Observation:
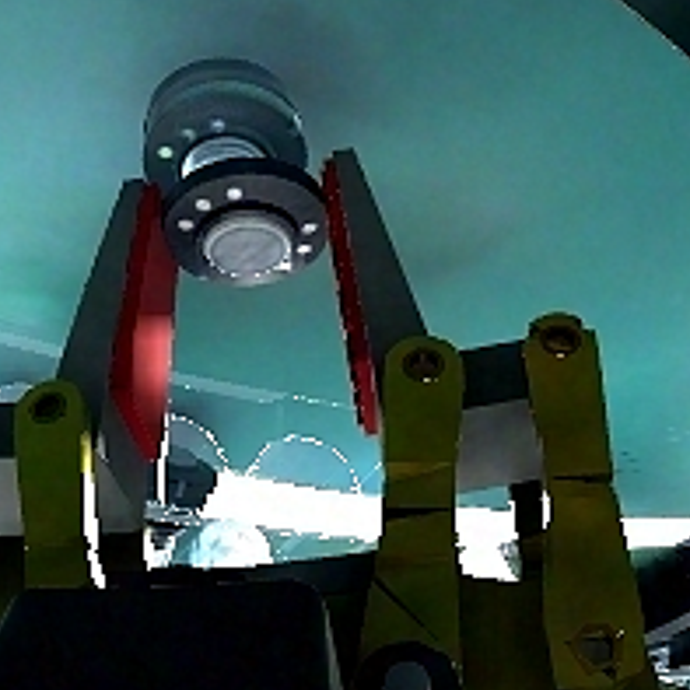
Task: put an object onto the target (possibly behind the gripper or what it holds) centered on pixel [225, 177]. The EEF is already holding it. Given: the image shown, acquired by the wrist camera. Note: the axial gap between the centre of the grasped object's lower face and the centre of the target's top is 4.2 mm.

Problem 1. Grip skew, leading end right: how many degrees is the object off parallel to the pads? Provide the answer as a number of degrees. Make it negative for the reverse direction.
-1
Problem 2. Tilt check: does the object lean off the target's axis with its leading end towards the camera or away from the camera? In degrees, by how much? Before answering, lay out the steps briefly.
If it were straight, the object would be seen about 42° from end-on
It's seen about 48° from end-on
Its rear end leans 48 - 42 = 6° away from the camera, so its leading end points towards the camera
Answer: towards, 6 degrees
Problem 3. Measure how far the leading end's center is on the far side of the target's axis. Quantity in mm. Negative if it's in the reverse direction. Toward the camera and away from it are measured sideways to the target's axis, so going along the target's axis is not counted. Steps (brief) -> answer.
Leading end at [245, 216], target at [225, 177]
Gap along the axis ≈ 4.2 mm
Pushed straight on, it lands at [244, 203]
Its miss has a component of 27.3 px away from the camera
Scale that way ≈ 3.55 px/mm
Offset = 27.3 / 3.55 = 7.7 mm
Answer: 7.7
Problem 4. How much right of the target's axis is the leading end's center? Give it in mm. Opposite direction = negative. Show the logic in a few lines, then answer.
Leading end at [245, 216], target at [225, 177]
Gap along the axis ≈ 4.2 mm
Pushed straight on, it lands at [244, 203]
Its miss has a component of 17.5 px right
Scale that way ≈ 4.63 px/mm
Offset = 17.5 / 4.63 = 3.8 mm
Answer: 3.8
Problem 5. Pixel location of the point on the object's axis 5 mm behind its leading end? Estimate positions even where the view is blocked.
[246, 234]
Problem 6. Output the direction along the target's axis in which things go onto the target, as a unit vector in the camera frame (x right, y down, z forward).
[-0.13, -0.63, 0.76]
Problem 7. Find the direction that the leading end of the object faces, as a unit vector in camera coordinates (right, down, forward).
[-0.13, -0.70, 0.70]
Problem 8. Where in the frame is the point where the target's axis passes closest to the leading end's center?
[226, 190]
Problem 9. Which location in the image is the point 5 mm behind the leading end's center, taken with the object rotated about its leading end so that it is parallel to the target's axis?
[246, 232]
